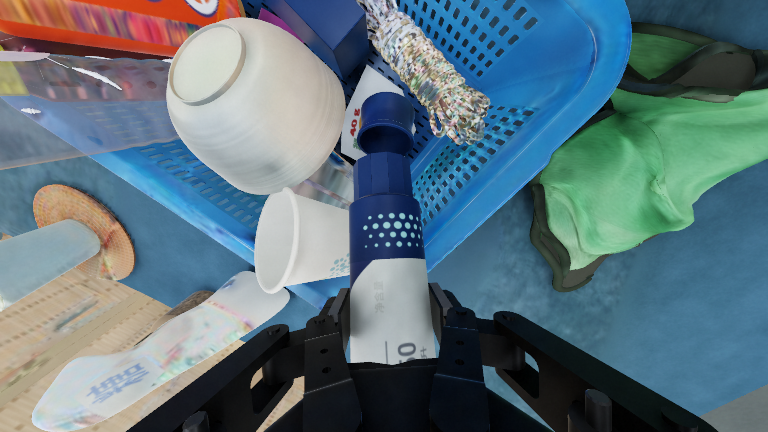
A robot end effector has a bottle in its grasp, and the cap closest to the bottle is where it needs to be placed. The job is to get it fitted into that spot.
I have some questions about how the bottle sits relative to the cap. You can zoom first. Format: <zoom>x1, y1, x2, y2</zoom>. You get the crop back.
<zoom>170, 20, 570, 420</zoom>
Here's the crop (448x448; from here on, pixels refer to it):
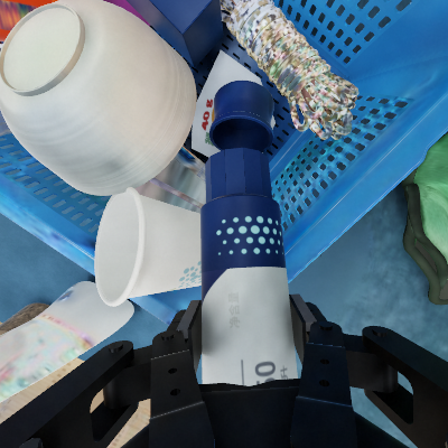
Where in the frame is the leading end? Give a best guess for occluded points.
(237, 165)
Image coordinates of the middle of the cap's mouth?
(241, 138)
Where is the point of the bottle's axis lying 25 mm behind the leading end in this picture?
(239, 200)
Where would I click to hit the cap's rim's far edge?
(239, 155)
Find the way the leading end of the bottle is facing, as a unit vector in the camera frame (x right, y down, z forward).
[-0.06, -0.96, 0.29]
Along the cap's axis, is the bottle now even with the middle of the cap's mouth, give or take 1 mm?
no
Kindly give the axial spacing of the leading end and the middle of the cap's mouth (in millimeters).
31.1
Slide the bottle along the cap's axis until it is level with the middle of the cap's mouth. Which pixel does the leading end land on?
(240, 126)
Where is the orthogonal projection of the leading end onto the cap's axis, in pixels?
(238, 175)
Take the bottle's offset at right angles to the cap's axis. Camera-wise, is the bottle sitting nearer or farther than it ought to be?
nearer
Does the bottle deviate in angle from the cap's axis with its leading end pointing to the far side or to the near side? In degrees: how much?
3 deg to the near side
